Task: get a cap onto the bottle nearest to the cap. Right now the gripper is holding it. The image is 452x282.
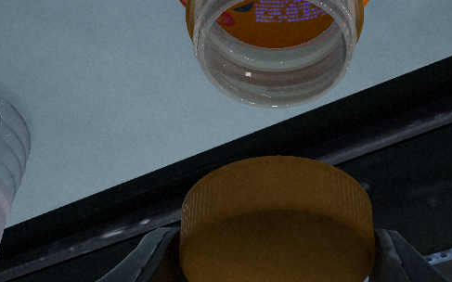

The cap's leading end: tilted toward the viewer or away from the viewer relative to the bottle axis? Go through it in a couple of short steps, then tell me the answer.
Leading end at (276,218)
10 mm back along its center line: (277,258)
If it were straight, that would be at (277,259)
The difference has a component of 0.8 px toward the viewer
At about 2.62 px/mm, that's 0.8 / 2.62 = 0.3 mm
Its rear end leans asin(0.3 / 10) = 2° that way, so its leading end points away from the viewer
Answer: away
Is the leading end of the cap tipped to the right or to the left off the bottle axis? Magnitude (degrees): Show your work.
Leading end at (276,218)
10 mm back along its center line: (277,258)
If it were straight, that would be at (277,259)
The difference has a component of 0.6 px to the right
At about 5.0 px/mm, that's 0.6 / 5.0 = 0.1 mm
Its rear end leans asin(0.1 / 10) = 1° that way, so its leading end points to the left
Answer: left, 1 deg
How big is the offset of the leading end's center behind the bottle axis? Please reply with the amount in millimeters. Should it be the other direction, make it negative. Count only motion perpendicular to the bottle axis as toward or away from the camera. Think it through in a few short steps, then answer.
Leading end at (276,218), bottle at (275,55)
Gap along the axis ≈ 29.7 mm
Pushed straight on, it lands at (276,115)
Its miss has a component of 60.1 px away from the viewer
Scale that way ≈ 3.22 px/mm
Offset = 60.1 / 3.22 = 18.7 mm
Answer: 18.7
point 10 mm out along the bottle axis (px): (275,88)
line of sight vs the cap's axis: 53 deg
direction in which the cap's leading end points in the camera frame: [-0.02, -0.77, 0.64]
